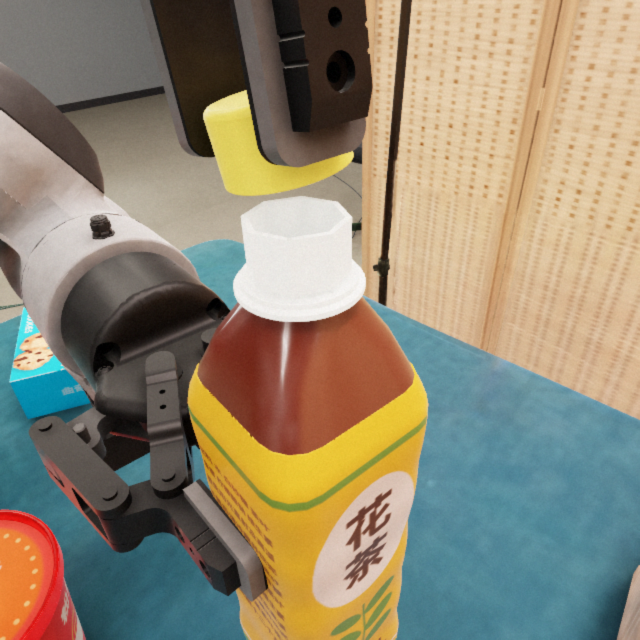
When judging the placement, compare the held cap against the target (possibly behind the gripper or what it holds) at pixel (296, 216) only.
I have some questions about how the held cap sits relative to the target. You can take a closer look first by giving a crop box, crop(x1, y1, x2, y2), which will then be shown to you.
crop(200, 100, 390, 290)
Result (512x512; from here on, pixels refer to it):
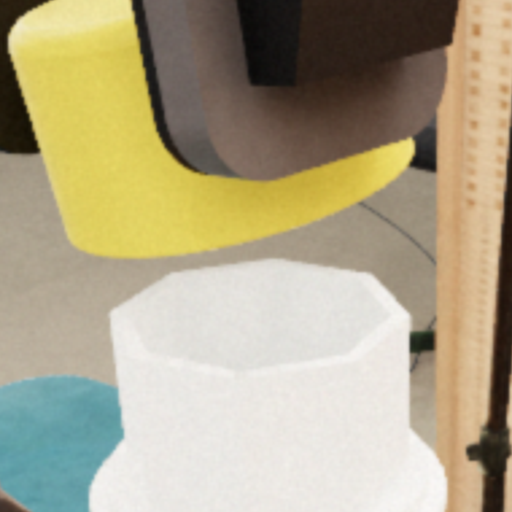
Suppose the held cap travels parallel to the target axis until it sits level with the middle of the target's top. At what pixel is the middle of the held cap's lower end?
[245, 275]
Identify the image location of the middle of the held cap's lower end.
[239, 189]
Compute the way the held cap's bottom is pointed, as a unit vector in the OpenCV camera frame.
[0.22, 0.82, 0.53]
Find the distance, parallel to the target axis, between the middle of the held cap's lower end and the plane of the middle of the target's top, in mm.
7.9 mm
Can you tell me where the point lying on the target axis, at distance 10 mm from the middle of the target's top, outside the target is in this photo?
[252, 197]
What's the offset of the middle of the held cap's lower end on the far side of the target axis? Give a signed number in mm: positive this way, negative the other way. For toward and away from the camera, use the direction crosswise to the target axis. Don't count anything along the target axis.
8.8
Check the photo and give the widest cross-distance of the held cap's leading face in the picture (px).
357 px
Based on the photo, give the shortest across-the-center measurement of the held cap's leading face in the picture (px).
97 px
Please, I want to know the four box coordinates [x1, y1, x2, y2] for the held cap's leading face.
[69, 128, 414, 259]
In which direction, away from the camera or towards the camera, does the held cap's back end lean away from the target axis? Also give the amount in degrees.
away, 2 degrees
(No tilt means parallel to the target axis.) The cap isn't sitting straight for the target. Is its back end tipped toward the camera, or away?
Away
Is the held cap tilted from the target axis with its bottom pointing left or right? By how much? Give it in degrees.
right, 11 degrees
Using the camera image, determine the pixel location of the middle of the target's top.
[259, 313]
